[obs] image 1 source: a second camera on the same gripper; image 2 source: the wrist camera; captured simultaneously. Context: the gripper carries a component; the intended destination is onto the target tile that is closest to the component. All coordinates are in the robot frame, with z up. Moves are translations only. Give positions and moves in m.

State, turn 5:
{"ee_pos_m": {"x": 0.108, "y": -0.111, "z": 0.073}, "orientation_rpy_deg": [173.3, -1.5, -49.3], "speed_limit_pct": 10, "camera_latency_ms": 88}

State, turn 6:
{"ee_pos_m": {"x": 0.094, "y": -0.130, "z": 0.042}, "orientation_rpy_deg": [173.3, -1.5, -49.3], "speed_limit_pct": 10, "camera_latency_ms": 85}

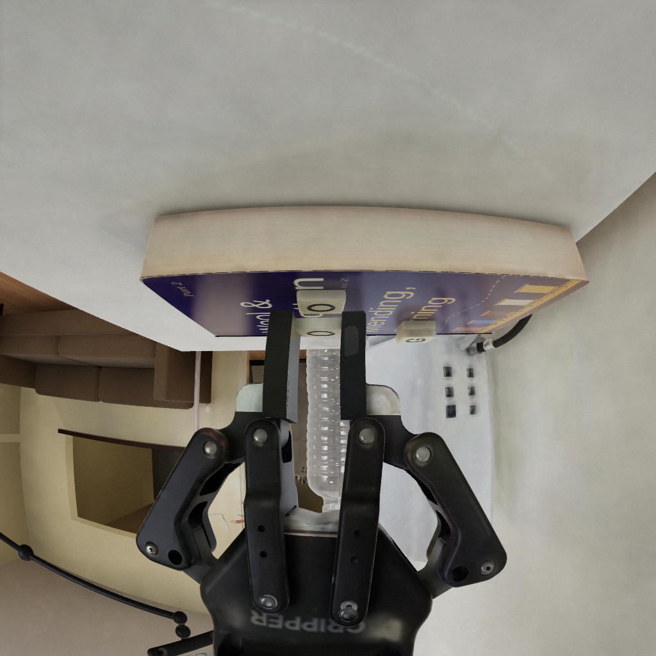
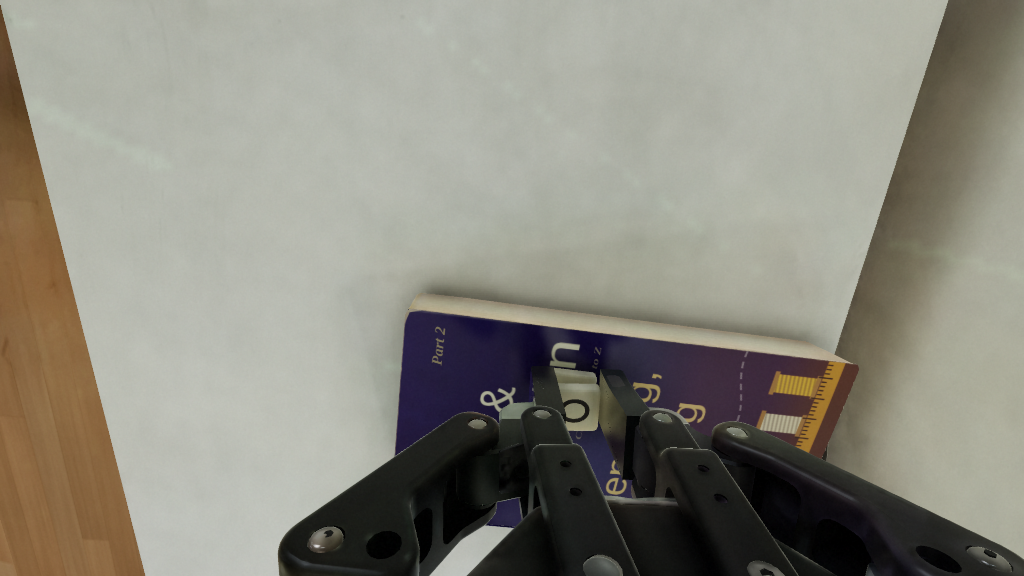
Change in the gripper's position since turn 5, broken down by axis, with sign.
{"x": -0.014, "y": -0.019, "z": -0.031}
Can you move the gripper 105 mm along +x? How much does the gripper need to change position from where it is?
{"x": 0.105, "y": 0.000, "z": 0.000}
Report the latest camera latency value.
85 ms
